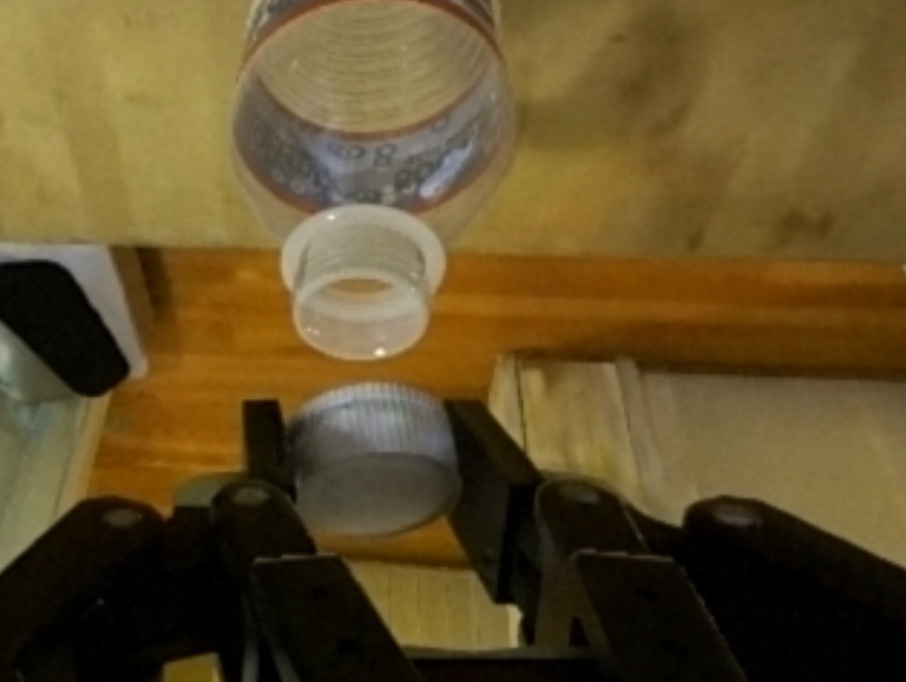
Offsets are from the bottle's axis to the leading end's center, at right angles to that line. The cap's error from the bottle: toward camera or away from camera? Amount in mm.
Away from camera, 11.2 mm.
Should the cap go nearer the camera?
Yes
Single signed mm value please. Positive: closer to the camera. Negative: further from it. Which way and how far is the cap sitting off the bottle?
-11.2
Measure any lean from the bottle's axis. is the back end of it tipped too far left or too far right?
right
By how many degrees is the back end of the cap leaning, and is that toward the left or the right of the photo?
9°, toward the right.
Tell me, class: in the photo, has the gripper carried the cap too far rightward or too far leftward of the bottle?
It has carried it too far rightward.
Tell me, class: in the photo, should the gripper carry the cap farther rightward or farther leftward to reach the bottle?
It should carry it farther leftward.
